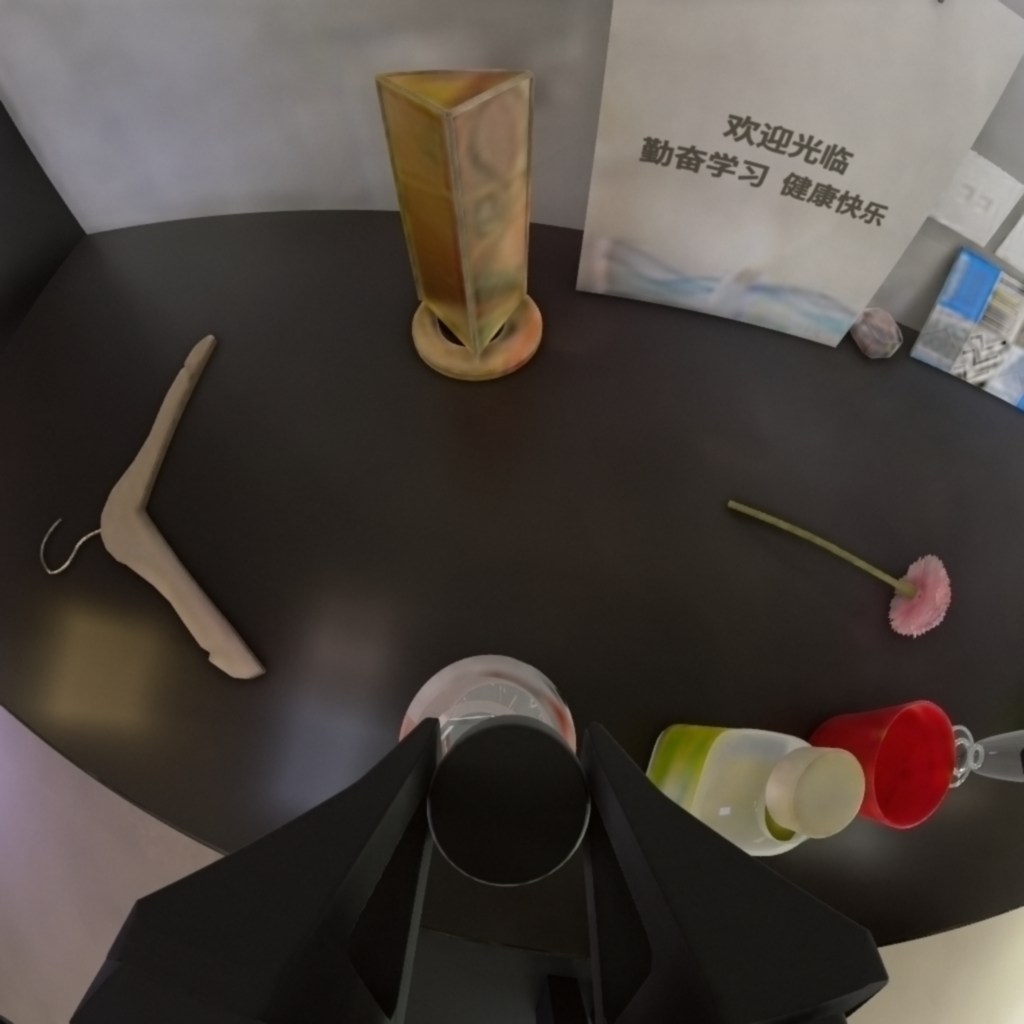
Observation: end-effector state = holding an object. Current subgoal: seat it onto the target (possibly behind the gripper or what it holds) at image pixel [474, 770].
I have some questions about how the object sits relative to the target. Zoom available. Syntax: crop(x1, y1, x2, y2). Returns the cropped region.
crop(330, 640, 630, 940)
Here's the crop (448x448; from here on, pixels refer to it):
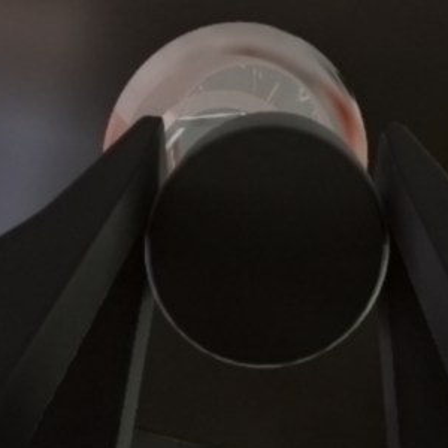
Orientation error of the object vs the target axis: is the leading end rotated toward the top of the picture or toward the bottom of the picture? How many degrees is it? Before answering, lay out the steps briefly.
Leading end at (268, 224)
10 mm back along its center line: (267, 242)
If it were straight, that would be at (267, 237)
The difference has a component of 5.1 px toward the bottom of the picture
At about 7.4 px/mm, that's 5.1 / 7.4 = 0.7 mm
Its back end leans asin(0.7 / 10) = 4° that way, so its leading end points toward the top of the picture
So: 4 deg up
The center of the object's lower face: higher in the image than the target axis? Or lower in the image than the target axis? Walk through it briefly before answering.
Leading end at (268, 224), target at (215, 194)
Gap along the axis ≈ 15.6 mm
Pushed straight on, it lands at (268, 208)
Its miss has a component of 12.6 px toward the bottom of the picture
Scale that way ≈ 5.99 px/mm
Offset = 12.6 / 5.99 = 2.1 mm
So: Lower
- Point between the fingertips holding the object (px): (271, 152)
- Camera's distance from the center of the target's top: 12.7 cm
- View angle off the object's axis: 14 deg
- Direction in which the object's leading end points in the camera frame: [0.01, 0.29, 0.96]
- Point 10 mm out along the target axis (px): (210, 203)
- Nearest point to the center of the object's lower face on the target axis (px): (207, 209)
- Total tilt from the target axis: 4 deg
